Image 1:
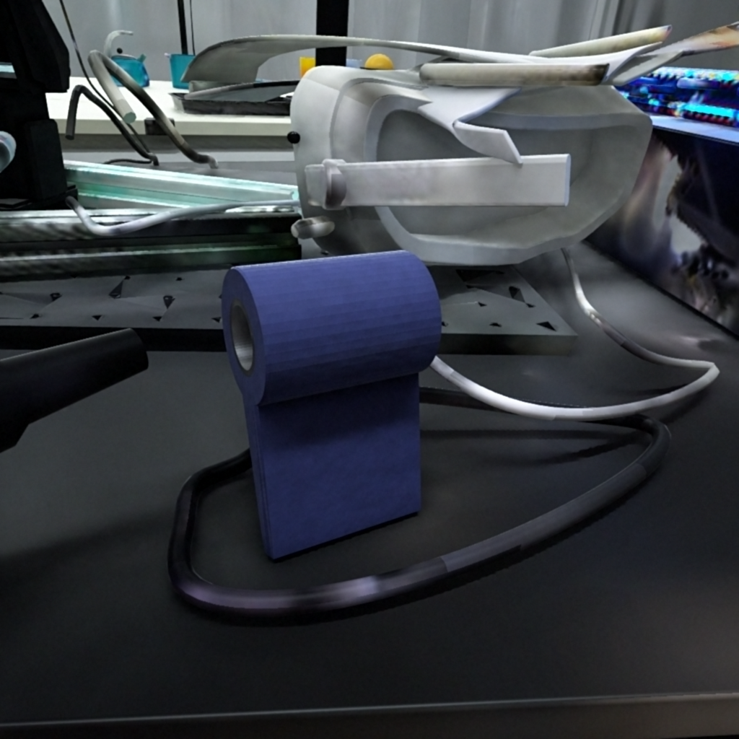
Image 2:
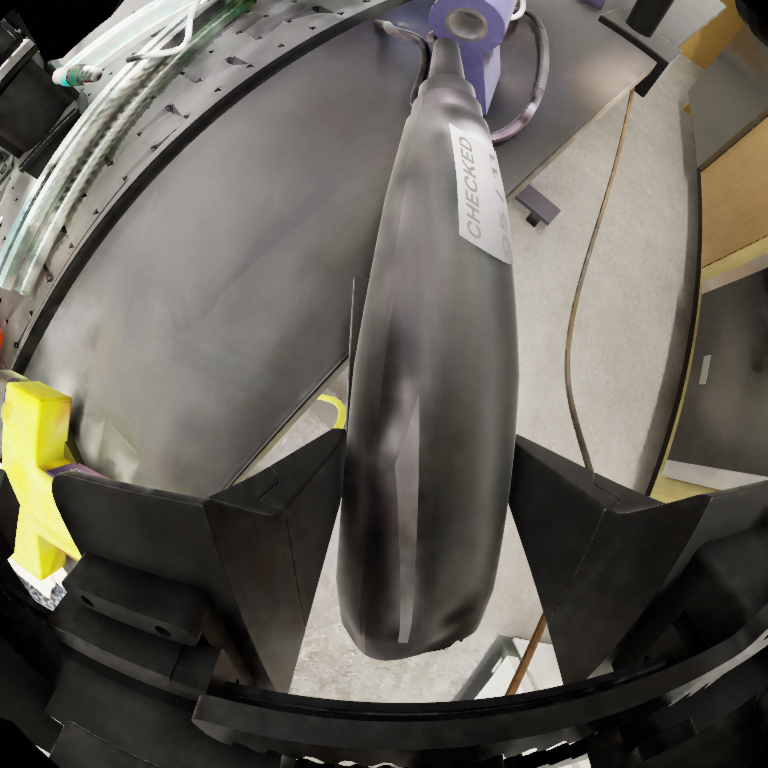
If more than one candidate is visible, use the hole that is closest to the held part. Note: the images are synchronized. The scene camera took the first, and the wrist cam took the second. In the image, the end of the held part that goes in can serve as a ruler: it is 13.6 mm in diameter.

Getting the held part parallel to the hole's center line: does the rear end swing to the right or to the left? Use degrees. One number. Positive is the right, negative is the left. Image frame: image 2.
-16
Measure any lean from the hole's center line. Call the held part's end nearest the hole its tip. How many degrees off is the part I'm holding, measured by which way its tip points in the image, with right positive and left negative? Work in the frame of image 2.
-16°
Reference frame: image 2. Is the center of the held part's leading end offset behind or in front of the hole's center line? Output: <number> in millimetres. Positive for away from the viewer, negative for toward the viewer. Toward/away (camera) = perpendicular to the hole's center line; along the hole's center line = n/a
1.2
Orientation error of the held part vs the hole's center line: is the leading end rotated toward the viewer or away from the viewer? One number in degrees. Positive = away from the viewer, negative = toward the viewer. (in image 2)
-2
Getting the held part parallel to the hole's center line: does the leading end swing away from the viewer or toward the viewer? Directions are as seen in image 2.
Away
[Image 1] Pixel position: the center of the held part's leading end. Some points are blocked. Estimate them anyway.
(137, 349)
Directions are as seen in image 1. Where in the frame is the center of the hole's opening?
(241, 337)
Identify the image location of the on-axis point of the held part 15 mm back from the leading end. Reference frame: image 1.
(70, 373)
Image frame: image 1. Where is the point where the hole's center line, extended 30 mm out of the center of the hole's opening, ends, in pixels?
(107, 358)
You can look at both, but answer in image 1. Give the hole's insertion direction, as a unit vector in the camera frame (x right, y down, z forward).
[0.87, -0.17, 0.45]
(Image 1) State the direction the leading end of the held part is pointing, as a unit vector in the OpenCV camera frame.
[0.72, -0.37, 0.59]
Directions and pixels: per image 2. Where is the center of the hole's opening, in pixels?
(466, 24)
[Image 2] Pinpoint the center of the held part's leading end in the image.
(446, 46)
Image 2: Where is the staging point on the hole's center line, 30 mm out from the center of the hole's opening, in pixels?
(450, 55)
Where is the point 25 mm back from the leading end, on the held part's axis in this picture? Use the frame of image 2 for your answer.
(446, 85)
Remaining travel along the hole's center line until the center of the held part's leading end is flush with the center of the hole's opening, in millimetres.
23.2 mm
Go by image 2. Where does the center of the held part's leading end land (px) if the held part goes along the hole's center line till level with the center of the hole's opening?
(459, 23)
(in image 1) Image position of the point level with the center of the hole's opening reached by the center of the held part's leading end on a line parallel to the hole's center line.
(237, 334)
